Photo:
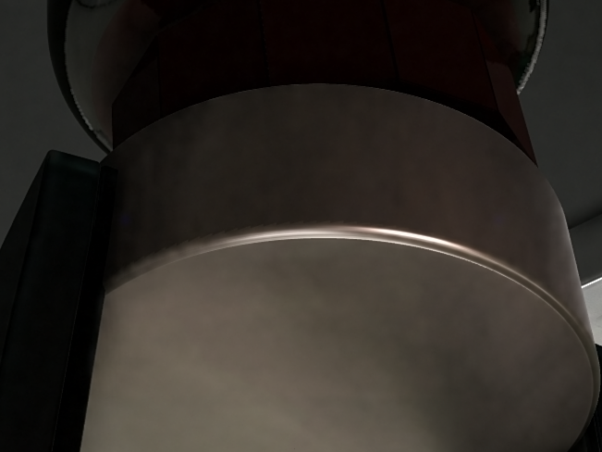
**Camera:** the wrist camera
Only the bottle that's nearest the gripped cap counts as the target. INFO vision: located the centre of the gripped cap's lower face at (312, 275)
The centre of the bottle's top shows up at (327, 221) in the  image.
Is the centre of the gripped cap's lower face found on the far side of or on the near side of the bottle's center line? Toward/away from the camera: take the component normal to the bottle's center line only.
Near side
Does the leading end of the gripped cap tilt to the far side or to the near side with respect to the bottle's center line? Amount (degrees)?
Far side, 8°
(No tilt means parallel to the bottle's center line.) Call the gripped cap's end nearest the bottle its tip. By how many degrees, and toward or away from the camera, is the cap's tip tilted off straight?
8 degrees, away from the camera.
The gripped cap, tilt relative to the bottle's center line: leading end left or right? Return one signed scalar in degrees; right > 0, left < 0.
5
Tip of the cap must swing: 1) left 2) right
1
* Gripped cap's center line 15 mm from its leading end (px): (315, 392)
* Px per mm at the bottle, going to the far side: 4.9
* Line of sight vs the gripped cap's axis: 50°
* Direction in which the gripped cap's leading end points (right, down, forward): [0.00, -0.76, 0.65]
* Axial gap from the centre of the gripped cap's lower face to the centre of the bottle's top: 9 mm
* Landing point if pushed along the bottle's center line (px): (303, 210)
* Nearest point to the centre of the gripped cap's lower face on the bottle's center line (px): (337, 286)
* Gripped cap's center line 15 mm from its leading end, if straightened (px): (329, 401)
